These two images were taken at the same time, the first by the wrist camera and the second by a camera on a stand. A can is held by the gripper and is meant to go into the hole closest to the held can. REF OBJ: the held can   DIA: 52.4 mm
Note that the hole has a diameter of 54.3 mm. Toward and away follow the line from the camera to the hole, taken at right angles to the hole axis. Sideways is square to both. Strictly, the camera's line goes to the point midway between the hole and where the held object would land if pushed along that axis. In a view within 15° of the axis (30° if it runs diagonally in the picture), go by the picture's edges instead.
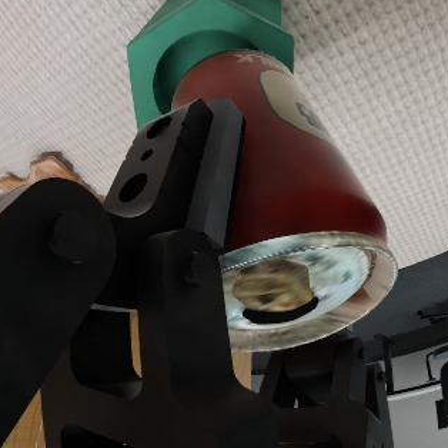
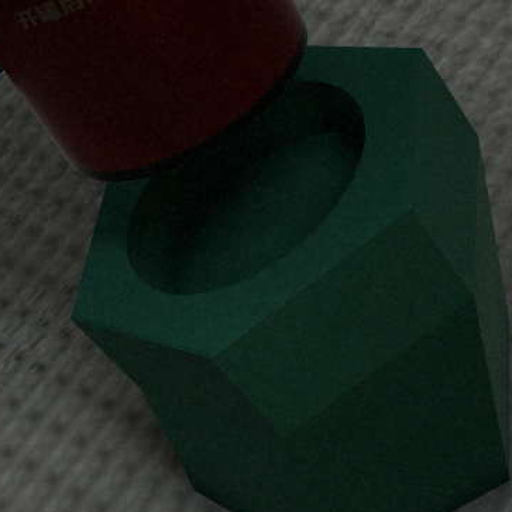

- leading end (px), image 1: (237, 109)
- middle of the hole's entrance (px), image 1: (212, 88)
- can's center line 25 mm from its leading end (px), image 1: (245, 145)
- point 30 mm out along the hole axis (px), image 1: (214, 117)
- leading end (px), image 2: (184, 89)
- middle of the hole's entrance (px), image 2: (240, 183)
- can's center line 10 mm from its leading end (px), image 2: (159, 49)
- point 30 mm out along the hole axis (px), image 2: (154, 77)
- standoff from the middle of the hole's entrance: 19 mm
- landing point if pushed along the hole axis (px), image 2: (236, 154)
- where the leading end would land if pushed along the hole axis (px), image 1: (233, 92)
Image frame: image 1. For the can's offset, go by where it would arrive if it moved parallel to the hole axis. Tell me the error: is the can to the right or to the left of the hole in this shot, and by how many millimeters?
To the right, 9 millimeters
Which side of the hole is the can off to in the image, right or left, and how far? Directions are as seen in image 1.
Right, 9 mm
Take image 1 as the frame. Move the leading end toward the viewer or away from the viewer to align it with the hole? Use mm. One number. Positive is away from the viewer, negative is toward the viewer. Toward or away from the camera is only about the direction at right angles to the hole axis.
-3
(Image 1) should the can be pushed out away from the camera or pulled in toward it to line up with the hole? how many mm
pulled in toward the camera, 3 mm
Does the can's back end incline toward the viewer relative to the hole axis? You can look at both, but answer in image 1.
no
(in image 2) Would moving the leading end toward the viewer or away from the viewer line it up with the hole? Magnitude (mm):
9 mm toward
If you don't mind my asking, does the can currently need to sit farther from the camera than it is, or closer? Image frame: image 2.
closer
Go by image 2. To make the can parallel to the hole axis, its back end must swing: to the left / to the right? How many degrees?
6 degrees left
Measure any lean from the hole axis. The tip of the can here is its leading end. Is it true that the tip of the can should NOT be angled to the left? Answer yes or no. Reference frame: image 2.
yes
